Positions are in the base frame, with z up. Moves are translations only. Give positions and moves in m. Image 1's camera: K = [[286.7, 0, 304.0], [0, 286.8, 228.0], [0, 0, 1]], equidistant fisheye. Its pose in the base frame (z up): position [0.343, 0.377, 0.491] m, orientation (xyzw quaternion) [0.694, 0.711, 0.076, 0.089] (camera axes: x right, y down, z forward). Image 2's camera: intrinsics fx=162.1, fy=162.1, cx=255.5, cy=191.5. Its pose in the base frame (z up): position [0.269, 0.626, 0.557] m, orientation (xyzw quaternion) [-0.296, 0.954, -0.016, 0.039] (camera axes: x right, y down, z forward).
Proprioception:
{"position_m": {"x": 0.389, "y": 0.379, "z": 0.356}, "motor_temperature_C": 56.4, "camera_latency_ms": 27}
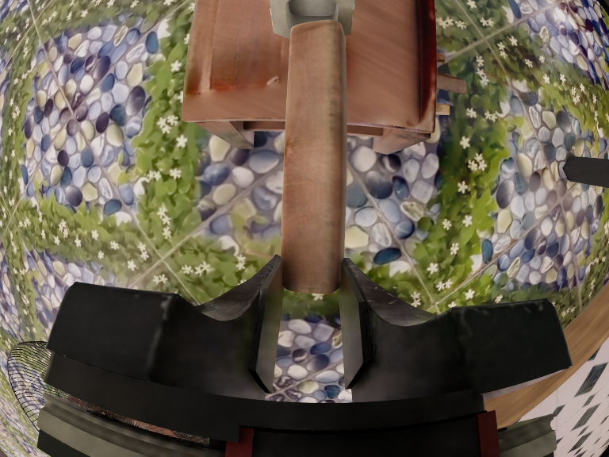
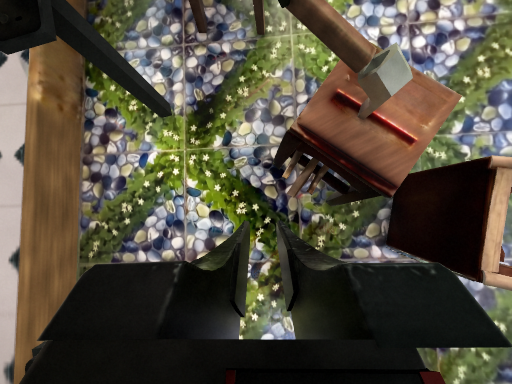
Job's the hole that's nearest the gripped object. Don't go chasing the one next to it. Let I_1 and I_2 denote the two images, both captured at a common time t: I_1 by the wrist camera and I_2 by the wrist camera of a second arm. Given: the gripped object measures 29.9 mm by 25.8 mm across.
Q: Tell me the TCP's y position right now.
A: 0.379 m
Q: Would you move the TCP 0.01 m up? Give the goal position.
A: {"x": 0.389, "y": 0.379, "z": 0.366}
